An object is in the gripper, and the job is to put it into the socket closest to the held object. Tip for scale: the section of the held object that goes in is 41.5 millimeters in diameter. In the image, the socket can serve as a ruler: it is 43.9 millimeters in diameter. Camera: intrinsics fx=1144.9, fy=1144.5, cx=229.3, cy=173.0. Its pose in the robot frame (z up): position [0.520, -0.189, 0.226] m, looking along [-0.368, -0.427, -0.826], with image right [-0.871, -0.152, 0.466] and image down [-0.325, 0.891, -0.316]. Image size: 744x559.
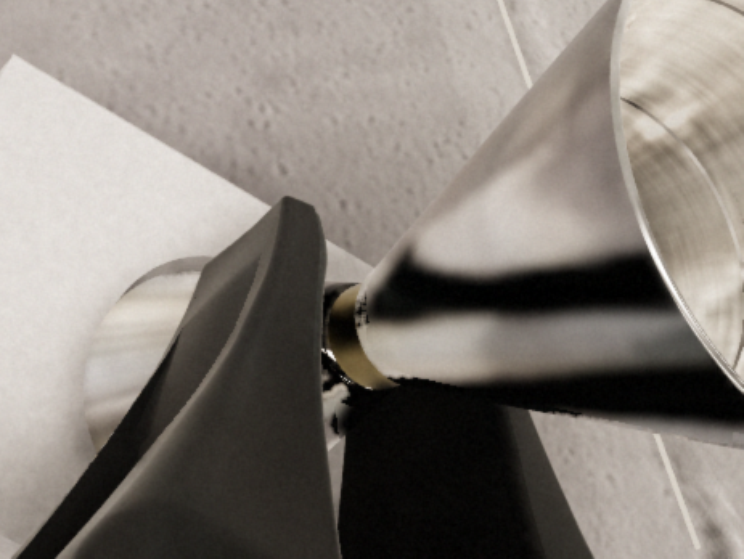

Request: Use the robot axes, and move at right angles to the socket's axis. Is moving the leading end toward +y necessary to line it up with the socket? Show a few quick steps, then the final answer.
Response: Move toward the bottom of the picture ≈ -1.0 mm, along [-0.53, 0.85, 0.00]
Move away from the viewer ≈ 4.4 mm, along [-0.85, -0.53, 0.00]
y: -1.0 × 0.85 + 4.4 × -0.53 = -3.2 mm
So: no
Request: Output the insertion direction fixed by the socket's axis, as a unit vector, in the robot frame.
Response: [0.00, 0.00, -1.00]
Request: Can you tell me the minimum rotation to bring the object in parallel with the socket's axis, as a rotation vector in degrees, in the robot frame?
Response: [0, 0, 0]
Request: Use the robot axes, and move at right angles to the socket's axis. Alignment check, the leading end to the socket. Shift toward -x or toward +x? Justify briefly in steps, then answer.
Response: Move toward the bottom of the picture ≈ -1.0 mm, along [-0.53, 0.85, 0.00]
Move away from the viewer ≈ 4.4 mm, along [-0.85, -0.53, 0.00]
x: -1.0 × -0.53 + 4.4 × -0.85 = -3.2 mm
So: -x
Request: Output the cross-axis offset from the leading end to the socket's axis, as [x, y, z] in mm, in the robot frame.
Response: [-3.2, -3.2, 0.0]
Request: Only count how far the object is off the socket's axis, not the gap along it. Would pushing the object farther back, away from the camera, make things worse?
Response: No
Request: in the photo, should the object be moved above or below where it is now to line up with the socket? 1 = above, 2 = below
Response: 1
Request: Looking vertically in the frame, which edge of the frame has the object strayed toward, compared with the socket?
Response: The bottom edge
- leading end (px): [202, 395]
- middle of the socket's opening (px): [217, 383]
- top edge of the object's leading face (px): [161, 275]
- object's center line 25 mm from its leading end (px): [280, 368]
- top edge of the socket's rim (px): [175, 259]
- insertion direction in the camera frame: [-0.47, 0.32, 0.83]
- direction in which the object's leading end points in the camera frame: [-0.47, 0.32, 0.83]
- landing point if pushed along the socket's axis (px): [197, 397]
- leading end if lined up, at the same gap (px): [223, 381]
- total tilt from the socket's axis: 0 degrees
